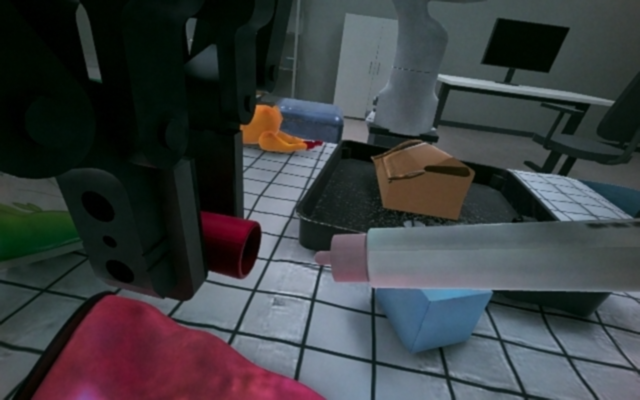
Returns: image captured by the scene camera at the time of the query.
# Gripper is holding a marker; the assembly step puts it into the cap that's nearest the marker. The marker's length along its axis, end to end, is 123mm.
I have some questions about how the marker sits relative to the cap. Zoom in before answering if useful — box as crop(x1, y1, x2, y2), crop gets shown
crop(150, 30, 520, 400)
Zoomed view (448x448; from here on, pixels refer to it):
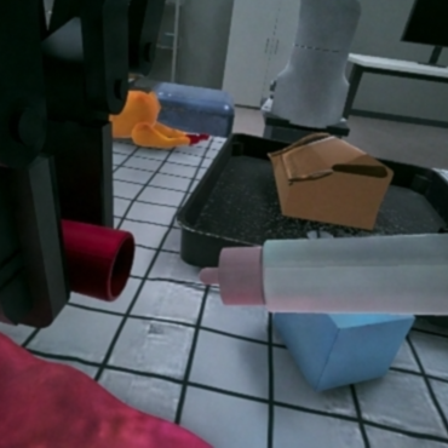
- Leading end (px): (199, 276)
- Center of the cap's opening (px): (122, 266)
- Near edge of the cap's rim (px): (113, 264)
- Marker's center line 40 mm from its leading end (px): (393, 273)
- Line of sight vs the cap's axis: 72.6 deg
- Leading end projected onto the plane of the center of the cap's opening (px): (125, 259)
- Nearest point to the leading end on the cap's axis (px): (197, 283)
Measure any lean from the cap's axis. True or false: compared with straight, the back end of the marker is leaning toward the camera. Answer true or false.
true
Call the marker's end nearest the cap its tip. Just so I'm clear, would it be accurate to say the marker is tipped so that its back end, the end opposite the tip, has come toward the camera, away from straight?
Yes
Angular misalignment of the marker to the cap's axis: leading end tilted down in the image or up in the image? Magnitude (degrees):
Down, 12.4 deg
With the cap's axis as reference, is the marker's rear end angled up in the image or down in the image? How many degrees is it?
Up, 12.4 deg
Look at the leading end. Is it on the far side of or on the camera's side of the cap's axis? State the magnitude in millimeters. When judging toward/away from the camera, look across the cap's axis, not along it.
Far side, 0.5 mm
